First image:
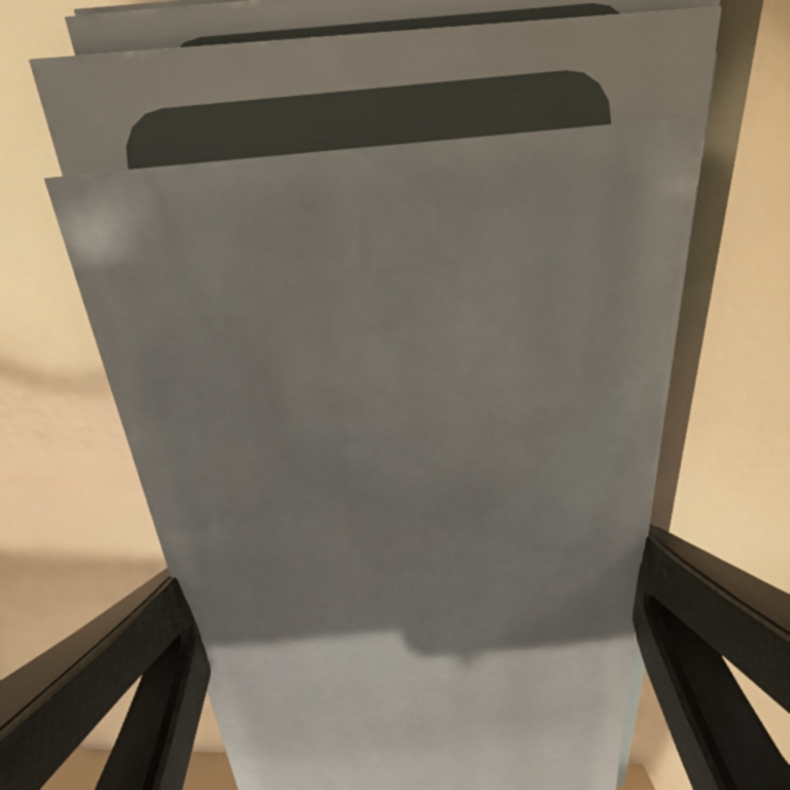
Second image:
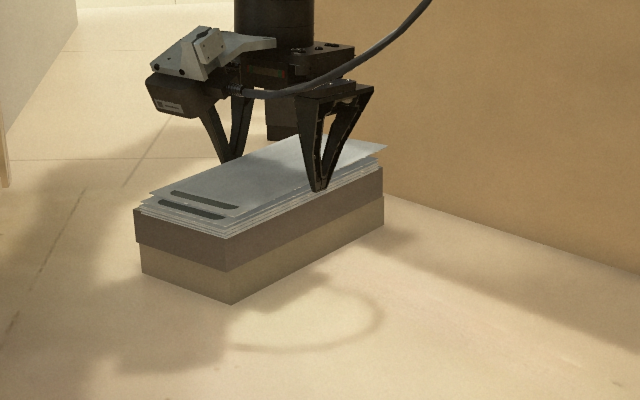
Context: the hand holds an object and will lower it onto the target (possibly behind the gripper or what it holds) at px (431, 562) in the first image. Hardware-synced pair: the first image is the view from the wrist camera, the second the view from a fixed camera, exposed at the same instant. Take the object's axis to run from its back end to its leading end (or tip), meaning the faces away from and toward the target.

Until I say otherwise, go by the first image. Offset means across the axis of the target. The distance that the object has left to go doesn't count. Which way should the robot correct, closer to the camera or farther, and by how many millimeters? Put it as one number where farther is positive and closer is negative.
-4 mm
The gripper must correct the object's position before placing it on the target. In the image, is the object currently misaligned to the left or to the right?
To the left
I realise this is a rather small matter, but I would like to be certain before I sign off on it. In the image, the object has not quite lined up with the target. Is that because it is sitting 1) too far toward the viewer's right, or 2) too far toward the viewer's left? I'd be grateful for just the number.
2
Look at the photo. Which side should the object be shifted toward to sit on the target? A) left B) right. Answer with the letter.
B
